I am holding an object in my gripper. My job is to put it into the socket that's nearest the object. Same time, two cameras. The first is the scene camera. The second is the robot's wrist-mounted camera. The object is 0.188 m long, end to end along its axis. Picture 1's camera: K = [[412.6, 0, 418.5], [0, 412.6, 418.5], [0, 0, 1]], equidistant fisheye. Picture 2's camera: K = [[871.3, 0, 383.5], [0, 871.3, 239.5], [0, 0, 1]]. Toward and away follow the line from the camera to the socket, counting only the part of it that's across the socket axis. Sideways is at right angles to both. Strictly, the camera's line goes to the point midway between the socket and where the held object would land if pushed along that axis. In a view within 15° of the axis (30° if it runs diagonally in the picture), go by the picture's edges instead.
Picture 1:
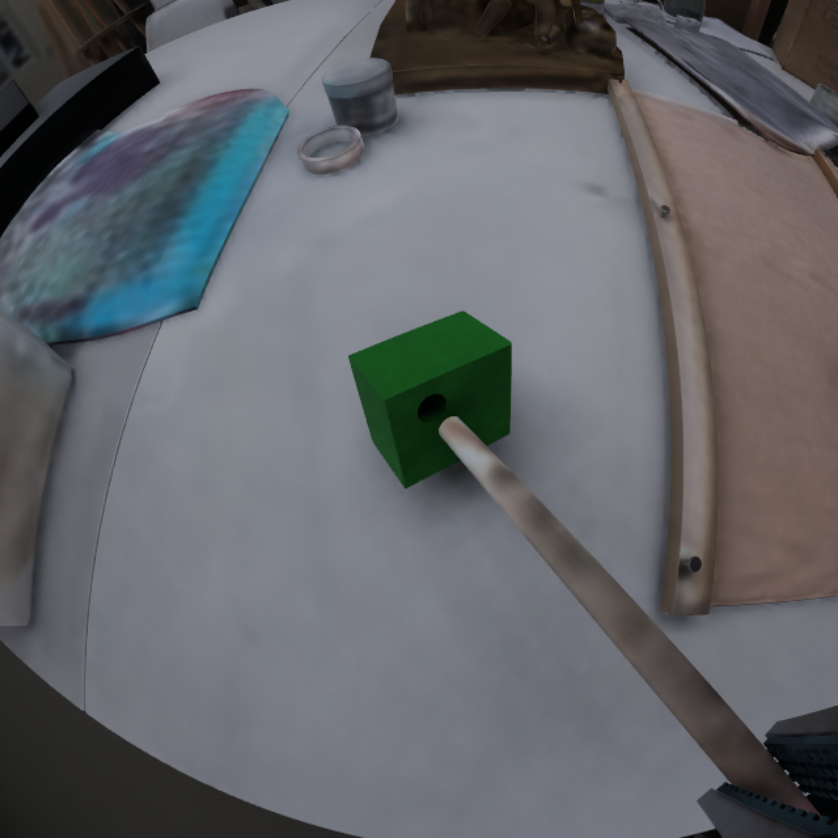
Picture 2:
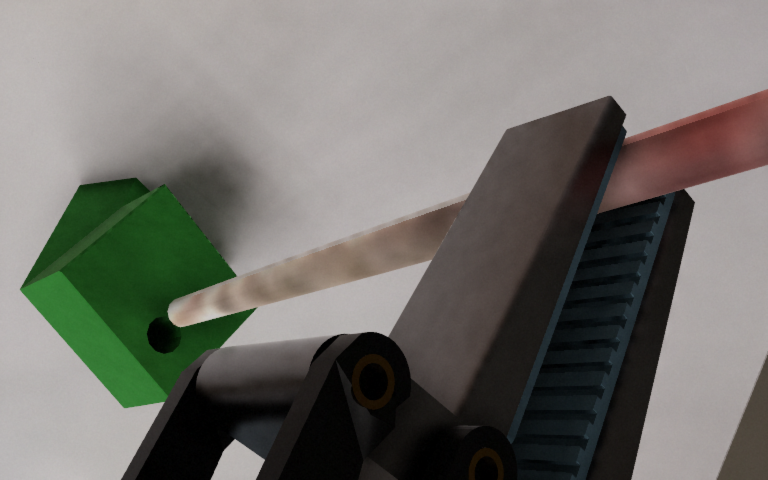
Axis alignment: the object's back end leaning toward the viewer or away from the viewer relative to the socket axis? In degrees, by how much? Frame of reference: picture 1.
Away, 0.9 degrees
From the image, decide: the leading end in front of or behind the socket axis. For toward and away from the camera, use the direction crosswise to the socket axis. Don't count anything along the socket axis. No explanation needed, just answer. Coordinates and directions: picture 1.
Behind
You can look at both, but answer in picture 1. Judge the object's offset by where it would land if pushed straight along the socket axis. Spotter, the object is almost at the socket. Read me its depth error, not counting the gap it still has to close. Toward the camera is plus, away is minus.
-6.3 mm
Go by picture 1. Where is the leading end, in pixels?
(449, 426)
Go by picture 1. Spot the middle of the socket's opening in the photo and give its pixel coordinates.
(432, 408)
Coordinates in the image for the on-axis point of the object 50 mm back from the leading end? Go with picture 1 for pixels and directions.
(547, 535)
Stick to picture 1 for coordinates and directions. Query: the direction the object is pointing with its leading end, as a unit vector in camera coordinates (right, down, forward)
[-0.48, -0.56, 0.67]
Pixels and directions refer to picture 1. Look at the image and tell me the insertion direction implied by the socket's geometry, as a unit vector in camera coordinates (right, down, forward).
[-0.48, -0.55, 0.69]
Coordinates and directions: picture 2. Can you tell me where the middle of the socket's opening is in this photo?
(164, 334)
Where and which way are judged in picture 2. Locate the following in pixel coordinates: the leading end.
(180, 312)
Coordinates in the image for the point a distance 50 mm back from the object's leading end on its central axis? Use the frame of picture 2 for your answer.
(280, 281)
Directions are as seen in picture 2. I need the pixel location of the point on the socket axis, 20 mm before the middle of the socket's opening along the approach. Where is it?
(198, 325)
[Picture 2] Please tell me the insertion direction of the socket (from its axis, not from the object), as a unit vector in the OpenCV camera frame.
[-0.66, 0.21, 0.72]
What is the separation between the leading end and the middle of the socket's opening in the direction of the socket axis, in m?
0.0058 m
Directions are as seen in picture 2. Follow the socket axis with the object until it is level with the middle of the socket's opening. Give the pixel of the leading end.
(171, 315)
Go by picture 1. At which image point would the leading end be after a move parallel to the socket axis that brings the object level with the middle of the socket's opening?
(440, 417)
